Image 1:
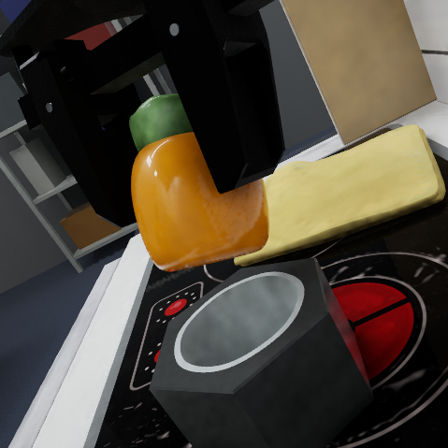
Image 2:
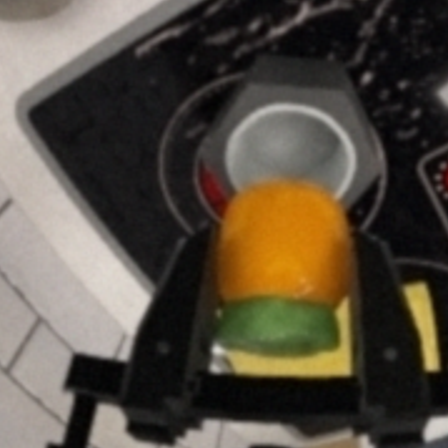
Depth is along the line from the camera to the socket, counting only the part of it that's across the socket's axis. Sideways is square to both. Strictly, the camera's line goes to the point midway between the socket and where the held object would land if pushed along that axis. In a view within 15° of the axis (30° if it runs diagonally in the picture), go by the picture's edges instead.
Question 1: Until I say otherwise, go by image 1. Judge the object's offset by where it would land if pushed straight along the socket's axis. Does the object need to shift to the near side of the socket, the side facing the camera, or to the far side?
near
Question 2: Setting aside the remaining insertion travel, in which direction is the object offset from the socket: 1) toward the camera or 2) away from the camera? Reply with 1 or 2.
2
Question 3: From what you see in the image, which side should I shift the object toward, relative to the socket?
The left
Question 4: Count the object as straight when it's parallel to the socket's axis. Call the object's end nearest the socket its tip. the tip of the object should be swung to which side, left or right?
right
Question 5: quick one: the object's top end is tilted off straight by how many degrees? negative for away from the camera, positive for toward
-23°
